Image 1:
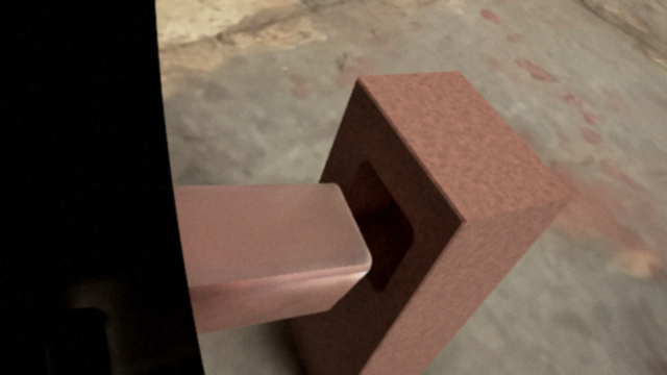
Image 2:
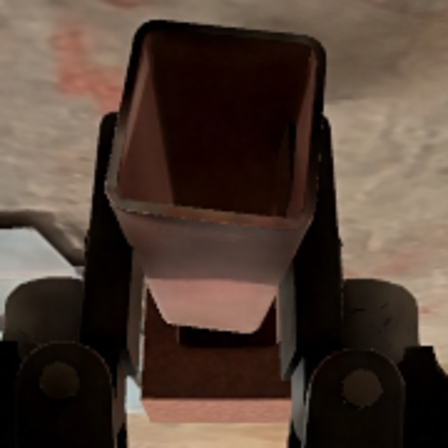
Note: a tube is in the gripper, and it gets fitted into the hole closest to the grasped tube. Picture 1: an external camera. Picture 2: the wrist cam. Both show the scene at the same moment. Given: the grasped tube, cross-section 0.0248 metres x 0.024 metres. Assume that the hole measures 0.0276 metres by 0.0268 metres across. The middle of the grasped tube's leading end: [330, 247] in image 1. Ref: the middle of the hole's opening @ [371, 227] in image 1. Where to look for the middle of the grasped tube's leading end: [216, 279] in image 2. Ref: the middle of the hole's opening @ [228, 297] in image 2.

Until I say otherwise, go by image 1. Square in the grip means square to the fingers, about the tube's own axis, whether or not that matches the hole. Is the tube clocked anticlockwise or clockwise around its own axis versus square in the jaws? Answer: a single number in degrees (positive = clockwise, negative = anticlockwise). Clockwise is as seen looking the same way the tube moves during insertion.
6
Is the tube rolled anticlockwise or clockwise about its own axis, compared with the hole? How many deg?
clockwise, 7°
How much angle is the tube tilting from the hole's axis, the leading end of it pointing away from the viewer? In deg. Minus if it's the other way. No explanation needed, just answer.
8
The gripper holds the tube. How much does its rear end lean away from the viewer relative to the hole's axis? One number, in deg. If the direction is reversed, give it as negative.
-8
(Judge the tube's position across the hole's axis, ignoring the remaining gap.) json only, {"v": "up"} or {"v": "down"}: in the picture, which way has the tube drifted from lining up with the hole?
{"v": "down"}
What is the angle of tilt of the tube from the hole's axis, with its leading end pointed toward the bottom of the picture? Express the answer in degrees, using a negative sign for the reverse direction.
6
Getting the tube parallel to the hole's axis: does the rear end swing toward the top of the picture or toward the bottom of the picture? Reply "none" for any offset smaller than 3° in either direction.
down
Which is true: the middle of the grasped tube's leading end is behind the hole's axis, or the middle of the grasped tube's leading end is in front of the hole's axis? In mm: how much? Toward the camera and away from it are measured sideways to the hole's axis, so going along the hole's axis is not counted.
in front, 2 mm
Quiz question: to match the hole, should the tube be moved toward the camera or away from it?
Away from it
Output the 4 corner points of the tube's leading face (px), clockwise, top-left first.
[335, 177], [376, 264], [324, 314], [293, 233]
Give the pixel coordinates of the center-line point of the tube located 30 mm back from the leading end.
[215, 259]
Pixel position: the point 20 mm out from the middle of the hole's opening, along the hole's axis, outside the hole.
[303, 242]
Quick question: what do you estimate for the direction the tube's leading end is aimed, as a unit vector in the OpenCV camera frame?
[0.81, -0.02, 0.59]
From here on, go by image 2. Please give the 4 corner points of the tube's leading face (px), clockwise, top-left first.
[174, 225], [270, 236], [259, 334], [159, 322]
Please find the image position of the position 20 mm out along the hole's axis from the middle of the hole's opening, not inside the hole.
[229, 270]
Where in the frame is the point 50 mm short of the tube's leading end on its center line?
[217, 232]
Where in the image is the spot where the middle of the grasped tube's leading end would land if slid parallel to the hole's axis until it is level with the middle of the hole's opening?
[216, 297]
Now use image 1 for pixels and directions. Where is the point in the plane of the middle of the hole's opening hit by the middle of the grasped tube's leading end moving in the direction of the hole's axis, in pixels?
[377, 236]
